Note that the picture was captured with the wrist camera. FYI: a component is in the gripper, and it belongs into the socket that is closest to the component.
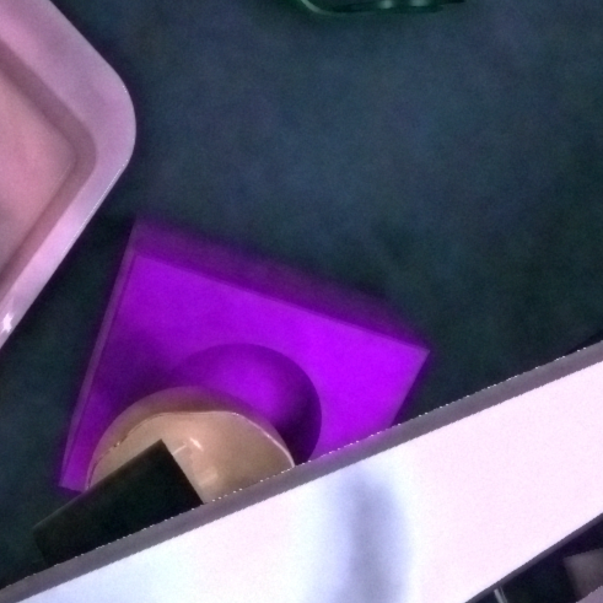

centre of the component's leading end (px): (183, 437)
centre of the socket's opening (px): (234, 425)
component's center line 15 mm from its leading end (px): (188, 470)
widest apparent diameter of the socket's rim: 176 px
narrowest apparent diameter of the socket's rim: 155 px
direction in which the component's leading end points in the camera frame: [-0.08, -0.47, 0.88]
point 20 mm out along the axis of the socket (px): (242, 465)
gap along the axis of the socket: 10.5 mm
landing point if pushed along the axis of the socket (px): (182, 417)
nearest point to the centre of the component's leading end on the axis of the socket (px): (238, 445)
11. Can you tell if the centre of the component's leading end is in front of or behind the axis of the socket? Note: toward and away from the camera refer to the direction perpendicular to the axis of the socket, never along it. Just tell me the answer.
in front
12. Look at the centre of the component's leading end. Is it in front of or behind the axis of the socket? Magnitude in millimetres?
in front, 4.4 mm
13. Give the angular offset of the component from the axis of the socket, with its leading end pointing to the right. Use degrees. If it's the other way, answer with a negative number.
-1
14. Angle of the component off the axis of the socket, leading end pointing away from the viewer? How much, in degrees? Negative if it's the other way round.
-1
